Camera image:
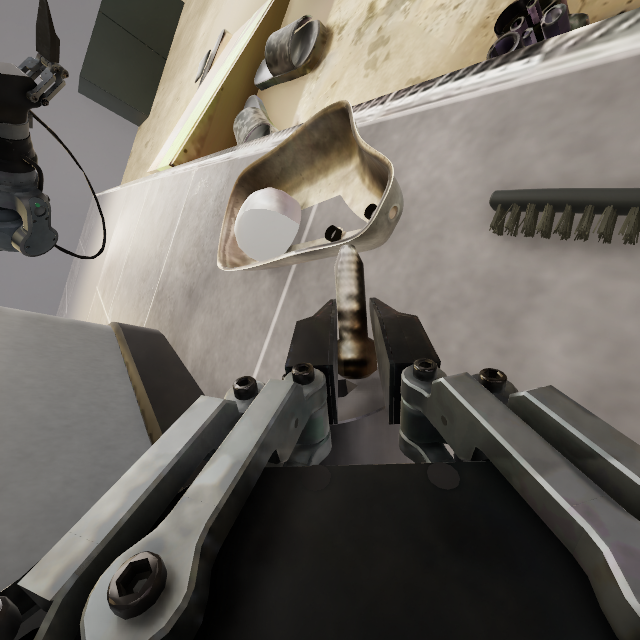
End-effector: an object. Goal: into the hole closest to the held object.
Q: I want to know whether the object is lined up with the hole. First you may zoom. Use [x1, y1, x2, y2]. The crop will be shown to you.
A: [230, 160, 480, 410]
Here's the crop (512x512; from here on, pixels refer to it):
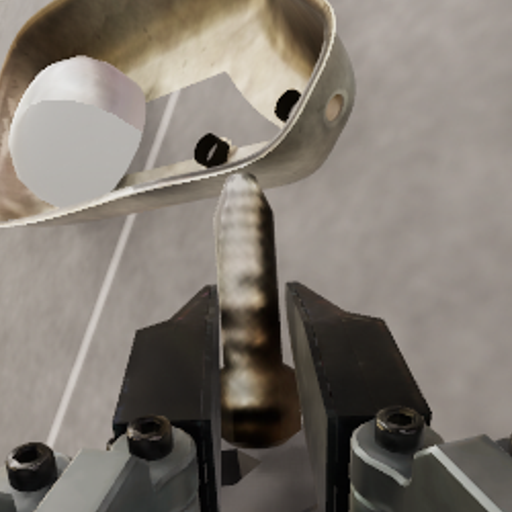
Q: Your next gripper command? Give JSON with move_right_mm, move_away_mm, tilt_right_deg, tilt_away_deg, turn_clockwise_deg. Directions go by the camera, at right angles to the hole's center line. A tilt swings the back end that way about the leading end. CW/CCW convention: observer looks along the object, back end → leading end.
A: {"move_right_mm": -10.8, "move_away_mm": 1.5, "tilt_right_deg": -6, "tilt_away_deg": -5, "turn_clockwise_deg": 0}
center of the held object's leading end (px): (258, 443)
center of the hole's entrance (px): (209, 468)
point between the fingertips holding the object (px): (251, 294)
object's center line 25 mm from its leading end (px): (250, 322)
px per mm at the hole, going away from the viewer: 1.8
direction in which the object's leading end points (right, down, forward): [0.07, 0.99, 0.07]
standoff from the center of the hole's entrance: 4 mm
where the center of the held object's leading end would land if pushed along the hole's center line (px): (261, 463)
